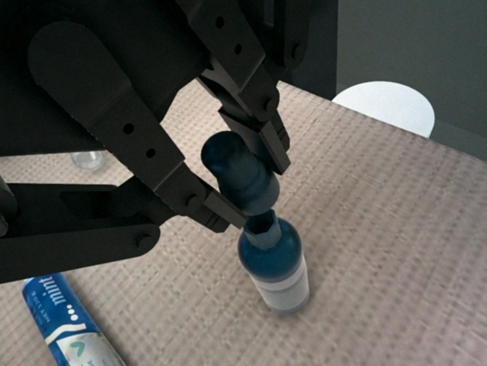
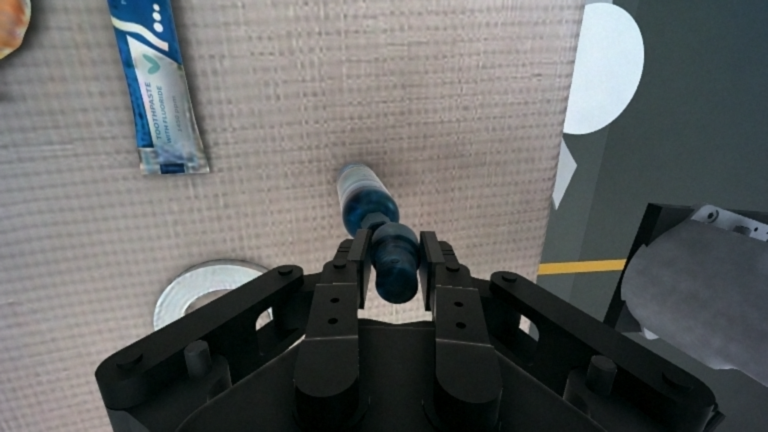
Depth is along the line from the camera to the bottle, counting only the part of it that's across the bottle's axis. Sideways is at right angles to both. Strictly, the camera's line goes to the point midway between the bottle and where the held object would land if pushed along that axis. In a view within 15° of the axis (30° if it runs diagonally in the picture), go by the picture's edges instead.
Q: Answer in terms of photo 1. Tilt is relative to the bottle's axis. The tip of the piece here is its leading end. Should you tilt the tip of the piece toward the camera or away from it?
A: toward
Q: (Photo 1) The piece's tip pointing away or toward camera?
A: away
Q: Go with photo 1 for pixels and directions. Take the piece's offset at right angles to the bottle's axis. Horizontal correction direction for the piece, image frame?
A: left
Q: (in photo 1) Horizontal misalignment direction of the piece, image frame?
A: right
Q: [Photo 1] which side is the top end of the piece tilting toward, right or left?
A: left
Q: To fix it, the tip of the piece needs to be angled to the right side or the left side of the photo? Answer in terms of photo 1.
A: It needs to be angled to the left side.
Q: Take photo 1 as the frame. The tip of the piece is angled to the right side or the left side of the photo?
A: It is angled to the right side.
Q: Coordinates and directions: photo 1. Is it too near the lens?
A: No
